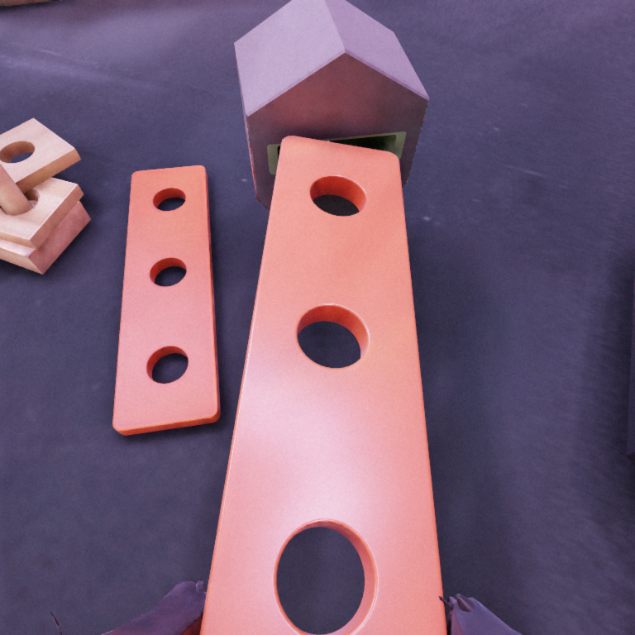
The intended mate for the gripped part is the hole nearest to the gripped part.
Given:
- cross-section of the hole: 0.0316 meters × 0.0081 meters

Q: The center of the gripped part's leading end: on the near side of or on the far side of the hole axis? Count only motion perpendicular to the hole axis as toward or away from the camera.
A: Near side
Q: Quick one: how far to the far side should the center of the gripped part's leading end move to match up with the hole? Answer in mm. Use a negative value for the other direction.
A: +4.7
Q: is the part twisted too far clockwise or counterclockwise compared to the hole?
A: clockwise
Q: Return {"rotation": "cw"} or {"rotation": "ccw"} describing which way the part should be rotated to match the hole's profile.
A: {"rotation": "ccw"}
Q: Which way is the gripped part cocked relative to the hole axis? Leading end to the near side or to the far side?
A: Far side
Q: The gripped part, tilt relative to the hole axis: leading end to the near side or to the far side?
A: Far side
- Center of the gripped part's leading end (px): [339, 152]
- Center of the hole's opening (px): [337, 153]
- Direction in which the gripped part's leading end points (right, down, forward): [0.05, -0.84, 0.54]
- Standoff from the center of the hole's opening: 5.6 mm
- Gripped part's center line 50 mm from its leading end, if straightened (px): [394, 323]
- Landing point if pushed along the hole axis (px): [334, 138]
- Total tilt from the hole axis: 14 degrees
